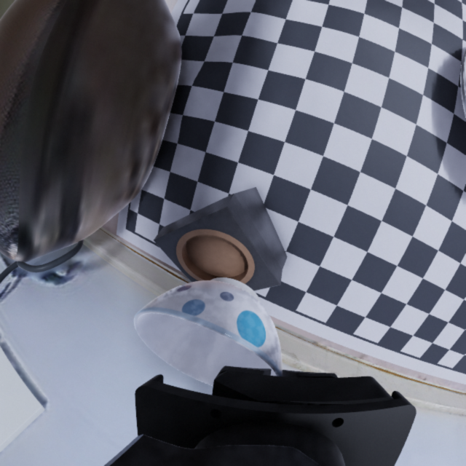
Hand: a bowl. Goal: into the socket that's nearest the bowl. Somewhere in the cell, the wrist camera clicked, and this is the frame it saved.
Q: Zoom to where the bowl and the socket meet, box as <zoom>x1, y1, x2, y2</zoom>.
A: <zoom>150, 200, 350, 400</zoom>
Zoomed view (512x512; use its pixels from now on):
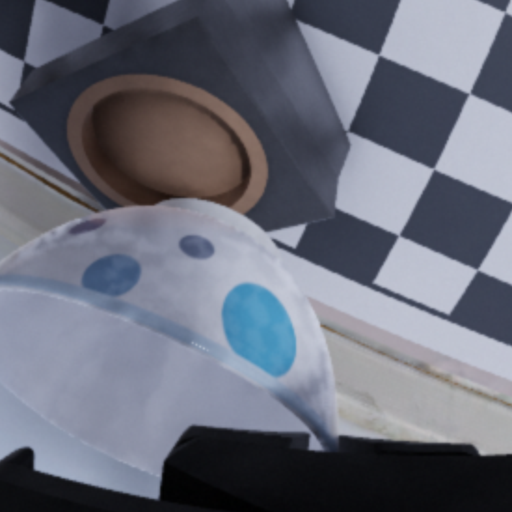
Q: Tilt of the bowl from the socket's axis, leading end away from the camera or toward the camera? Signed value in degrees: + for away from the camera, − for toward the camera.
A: 1
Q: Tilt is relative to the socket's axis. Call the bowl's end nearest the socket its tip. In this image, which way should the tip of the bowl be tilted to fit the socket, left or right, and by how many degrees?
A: Left, 7 degrees
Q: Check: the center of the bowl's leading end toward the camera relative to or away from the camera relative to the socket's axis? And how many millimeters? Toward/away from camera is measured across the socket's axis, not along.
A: Away, 0.6 mm
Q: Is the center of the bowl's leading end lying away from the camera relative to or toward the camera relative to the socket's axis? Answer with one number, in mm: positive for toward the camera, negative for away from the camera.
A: -0.6
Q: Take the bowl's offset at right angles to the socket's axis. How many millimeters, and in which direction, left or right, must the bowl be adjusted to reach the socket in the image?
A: 27.1 mm, left
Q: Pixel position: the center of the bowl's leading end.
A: [210, 251]
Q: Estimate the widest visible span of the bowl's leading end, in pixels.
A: 150 px
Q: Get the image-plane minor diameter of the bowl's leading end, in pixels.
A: 87 px
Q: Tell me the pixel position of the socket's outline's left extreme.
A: [81, 129]
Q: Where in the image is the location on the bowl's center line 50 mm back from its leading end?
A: [153, 372]
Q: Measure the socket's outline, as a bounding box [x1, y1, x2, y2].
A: [81, 89, 250, 217]
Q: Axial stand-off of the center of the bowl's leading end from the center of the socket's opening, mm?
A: 32.4 mm
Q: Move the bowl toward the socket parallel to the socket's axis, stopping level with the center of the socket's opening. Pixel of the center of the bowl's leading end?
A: [230, 183]
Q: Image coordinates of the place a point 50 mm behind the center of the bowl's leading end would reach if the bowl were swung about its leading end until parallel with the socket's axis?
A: [171, 380]
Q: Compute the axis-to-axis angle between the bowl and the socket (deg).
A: 7°
